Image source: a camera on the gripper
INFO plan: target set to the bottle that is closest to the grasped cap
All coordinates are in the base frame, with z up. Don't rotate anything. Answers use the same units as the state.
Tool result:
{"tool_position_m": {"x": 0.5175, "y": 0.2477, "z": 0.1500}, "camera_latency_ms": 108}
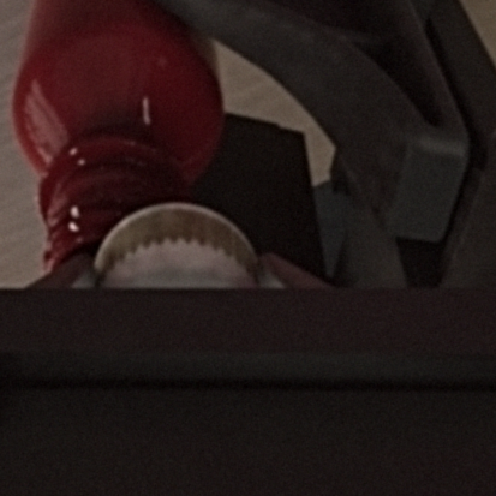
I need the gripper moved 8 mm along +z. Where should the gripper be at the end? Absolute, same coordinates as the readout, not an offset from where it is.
{"x": 0.5175, "y": 0.2477, "z": 0.1580}
